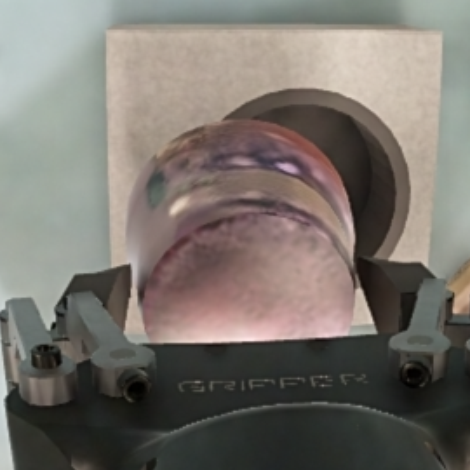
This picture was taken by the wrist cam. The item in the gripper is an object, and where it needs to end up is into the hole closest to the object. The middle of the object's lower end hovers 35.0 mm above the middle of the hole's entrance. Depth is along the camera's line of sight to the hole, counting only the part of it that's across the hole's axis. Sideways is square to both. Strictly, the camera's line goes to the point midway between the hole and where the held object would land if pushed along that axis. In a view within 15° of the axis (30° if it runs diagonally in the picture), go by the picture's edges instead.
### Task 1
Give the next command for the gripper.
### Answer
Tilt the object's back end 4.4° to the right and 2.5° toward the viewer, pivoting on its leading end. Shift the object 25.6 mm to the right and 15.1 mm away from the viewer. Then slide it straight in.
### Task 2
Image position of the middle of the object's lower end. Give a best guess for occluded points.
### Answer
[238, 228]
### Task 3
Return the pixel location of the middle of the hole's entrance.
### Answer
[299, 204]
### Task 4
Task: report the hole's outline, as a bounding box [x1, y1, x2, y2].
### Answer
[198, 104, 396, 296]
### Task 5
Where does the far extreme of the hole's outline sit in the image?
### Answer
[337, 285]
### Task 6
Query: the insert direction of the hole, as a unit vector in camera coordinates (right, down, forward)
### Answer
[-0.04, -0.13, 0.99]
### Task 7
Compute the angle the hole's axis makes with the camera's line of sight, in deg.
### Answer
20.5
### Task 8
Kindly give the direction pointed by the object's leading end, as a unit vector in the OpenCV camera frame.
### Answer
[0.01, -0.20, 0.98]
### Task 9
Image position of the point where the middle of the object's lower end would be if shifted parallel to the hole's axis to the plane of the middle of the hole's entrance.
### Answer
[229, 200]
